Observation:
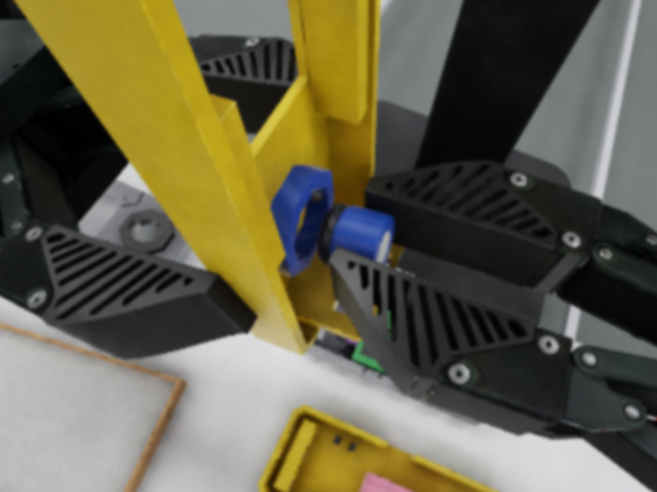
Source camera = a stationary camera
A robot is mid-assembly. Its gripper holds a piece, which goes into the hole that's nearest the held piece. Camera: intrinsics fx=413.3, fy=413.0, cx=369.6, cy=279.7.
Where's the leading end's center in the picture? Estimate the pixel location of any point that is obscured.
(329, 232)

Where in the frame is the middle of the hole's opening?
(311, 224)

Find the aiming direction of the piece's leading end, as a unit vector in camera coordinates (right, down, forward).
[-0.93, -0.30, 0.22]

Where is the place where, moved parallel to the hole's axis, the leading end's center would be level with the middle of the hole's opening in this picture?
(311, 226)

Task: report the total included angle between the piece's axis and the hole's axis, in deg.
4°
